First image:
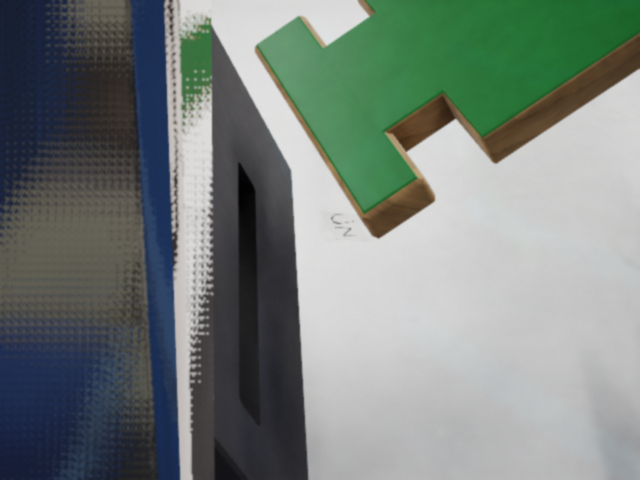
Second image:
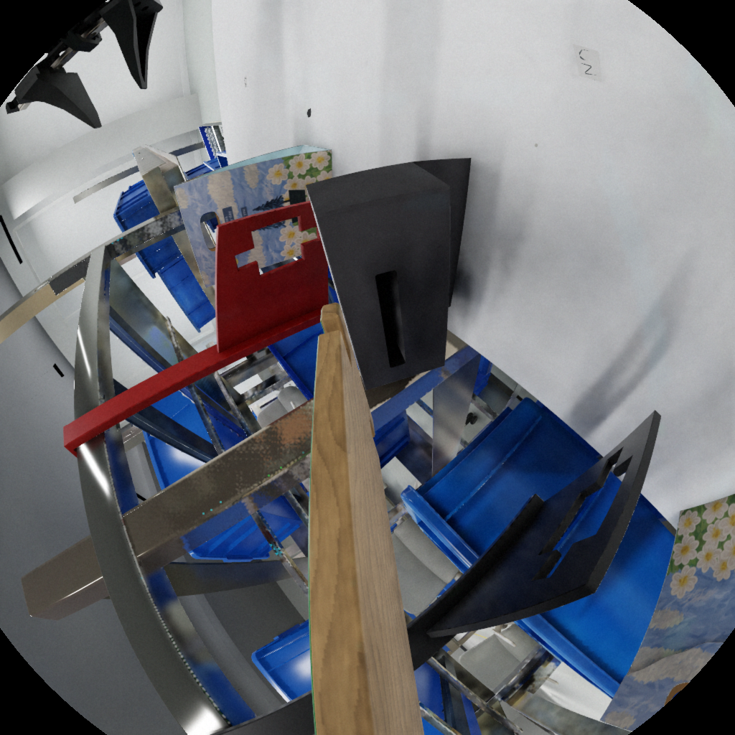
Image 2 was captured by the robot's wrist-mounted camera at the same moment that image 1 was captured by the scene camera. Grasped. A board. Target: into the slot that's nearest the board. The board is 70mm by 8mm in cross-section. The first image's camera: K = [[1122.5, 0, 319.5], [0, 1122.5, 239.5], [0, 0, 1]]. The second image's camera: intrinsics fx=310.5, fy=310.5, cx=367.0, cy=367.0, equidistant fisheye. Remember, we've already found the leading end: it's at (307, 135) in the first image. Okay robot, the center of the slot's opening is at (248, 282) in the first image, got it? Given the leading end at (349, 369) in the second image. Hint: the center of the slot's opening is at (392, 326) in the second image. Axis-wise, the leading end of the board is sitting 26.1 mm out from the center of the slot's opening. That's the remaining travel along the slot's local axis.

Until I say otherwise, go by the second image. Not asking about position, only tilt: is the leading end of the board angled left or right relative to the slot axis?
right
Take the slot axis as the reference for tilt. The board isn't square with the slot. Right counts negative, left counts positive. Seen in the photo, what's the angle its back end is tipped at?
4.1°
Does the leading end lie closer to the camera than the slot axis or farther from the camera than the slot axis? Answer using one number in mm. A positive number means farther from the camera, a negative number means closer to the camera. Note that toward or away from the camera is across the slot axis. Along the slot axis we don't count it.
-10.0
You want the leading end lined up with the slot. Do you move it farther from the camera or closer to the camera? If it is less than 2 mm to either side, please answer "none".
farther
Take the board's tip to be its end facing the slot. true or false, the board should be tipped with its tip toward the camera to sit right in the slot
true
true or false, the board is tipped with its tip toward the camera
false
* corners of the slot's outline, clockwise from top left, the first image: (238, 159), (255, 189), (260, 428), (239, 400)
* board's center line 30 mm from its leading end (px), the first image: (429, 53)
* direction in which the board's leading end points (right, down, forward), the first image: [-0.83, 0.55, 0.06]
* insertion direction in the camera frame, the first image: [-0.93, 0.29, 0.22]
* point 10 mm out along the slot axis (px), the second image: (398, 338)
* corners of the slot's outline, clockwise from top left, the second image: (374, 275), (396, 269), (405, 363), (390, 368)
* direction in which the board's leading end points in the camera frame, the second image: [-0.10, -0.56, 0.82]
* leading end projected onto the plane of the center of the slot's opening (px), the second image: (339, 332)
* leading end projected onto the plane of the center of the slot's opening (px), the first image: (193, 173)
